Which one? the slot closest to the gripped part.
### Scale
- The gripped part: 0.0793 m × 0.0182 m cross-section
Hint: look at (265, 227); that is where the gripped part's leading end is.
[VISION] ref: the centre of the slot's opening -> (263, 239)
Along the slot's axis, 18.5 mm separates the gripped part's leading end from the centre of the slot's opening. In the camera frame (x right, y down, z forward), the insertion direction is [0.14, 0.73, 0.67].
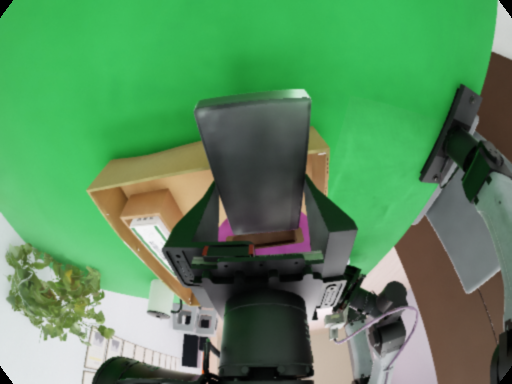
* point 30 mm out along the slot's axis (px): (260, 225)
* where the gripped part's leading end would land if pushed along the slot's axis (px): (267, 235)
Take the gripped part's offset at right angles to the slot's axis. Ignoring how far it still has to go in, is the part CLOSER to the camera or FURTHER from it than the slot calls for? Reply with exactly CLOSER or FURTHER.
FURTHER
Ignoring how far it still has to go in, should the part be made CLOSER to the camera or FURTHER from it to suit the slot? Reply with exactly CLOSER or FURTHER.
CLOSER
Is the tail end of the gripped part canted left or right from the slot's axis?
right
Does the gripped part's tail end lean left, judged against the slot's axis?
no
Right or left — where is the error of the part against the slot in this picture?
Right
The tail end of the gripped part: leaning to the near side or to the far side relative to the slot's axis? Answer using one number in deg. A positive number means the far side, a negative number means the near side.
-7
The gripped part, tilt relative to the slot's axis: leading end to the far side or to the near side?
far side
